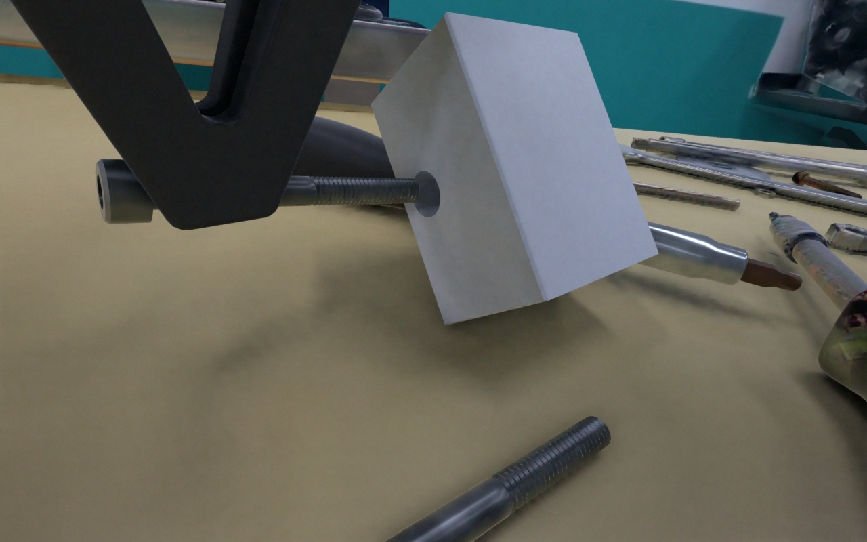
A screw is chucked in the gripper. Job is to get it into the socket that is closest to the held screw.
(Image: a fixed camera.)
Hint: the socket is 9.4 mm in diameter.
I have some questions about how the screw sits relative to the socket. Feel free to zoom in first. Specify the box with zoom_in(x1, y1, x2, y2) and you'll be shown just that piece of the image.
zoom_in(280, 110, 480, 310)
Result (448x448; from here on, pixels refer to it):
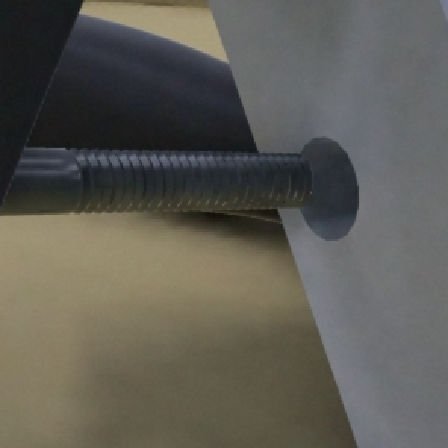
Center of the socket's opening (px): (325, 189)
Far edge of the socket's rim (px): (295, 193)
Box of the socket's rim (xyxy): [294, 136, 358, 240]
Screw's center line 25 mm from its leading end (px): (39, 181)
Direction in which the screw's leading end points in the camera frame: [0.75, -0.12, 0.65]
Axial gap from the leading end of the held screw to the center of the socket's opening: 1 mm
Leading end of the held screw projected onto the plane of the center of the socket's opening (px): (310, 179)

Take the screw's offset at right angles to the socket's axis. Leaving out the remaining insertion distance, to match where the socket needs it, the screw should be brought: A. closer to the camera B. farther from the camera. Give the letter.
A

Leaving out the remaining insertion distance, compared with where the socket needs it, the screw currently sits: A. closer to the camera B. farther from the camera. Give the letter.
B

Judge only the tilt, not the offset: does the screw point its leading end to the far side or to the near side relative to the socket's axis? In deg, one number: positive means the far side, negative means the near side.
3.0
